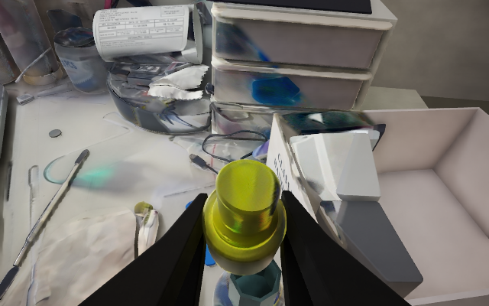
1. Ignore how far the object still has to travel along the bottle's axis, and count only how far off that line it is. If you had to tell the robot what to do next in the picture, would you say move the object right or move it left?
I'd say move it right.
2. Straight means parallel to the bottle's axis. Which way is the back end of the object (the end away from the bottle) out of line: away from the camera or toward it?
Toward it
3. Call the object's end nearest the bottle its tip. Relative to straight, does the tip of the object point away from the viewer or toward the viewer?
away
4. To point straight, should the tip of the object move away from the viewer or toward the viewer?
toward
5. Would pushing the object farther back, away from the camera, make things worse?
Yes
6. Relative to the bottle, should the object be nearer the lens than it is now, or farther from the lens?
Nearer
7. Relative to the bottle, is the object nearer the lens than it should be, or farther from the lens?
Farther
